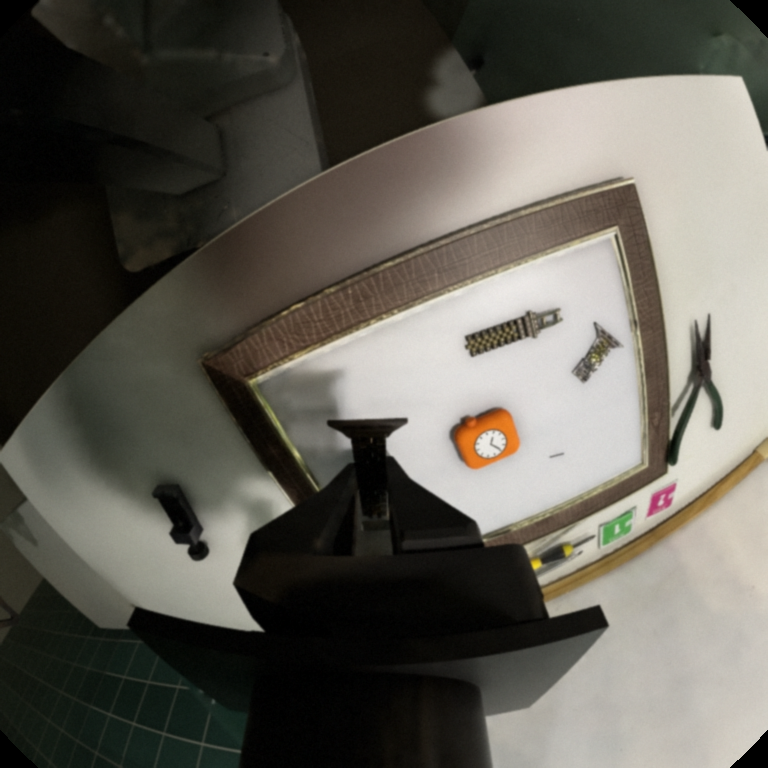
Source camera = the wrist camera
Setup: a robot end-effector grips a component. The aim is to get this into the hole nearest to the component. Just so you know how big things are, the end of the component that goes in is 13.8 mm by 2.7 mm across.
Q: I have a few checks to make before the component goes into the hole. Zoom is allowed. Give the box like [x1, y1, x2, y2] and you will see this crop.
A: [310, 410, 430, 530]
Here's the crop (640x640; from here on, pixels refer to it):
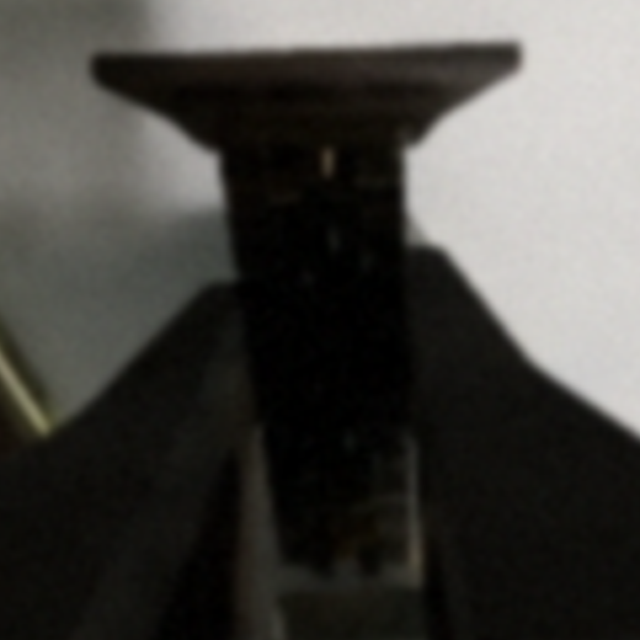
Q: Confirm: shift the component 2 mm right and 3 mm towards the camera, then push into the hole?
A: Yes. It's already straight, so go ahead.
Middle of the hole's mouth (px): (373, 615)
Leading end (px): (348, 574)
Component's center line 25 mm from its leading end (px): (329, 364)
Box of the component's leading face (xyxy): [283, 562, 414, 584]
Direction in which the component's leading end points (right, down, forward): [0.05, 0.92, 0.39]
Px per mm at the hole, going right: 10.9
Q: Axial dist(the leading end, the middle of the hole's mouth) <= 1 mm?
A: No
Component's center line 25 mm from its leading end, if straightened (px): (320, 364)
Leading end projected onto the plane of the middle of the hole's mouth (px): (351, 597)
